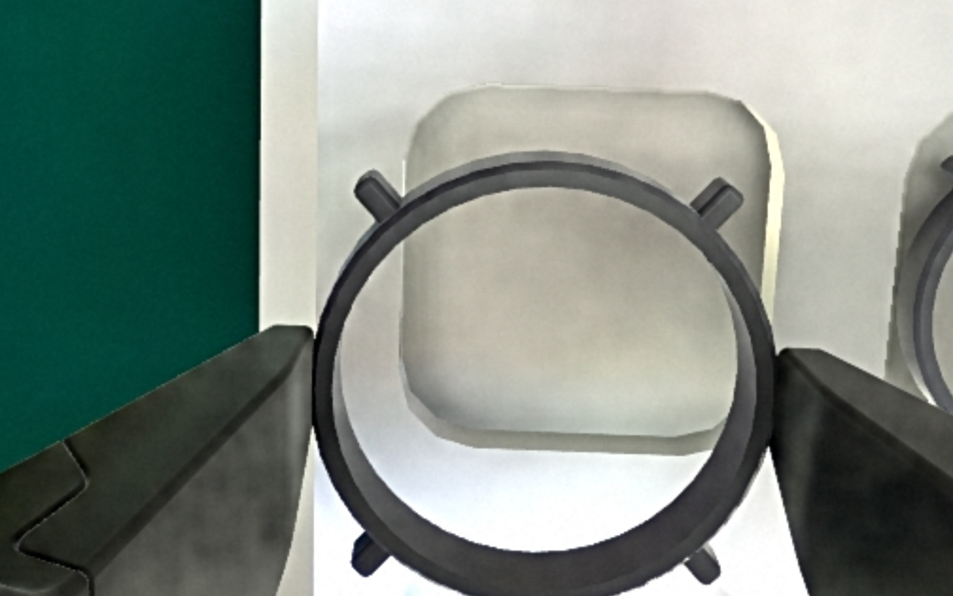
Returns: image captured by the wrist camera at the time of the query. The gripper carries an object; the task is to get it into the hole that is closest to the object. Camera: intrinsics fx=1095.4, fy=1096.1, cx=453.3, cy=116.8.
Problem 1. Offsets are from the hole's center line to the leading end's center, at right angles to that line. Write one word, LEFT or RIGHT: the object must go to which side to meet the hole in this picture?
RIGHT

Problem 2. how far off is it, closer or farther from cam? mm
closer, 4 mm
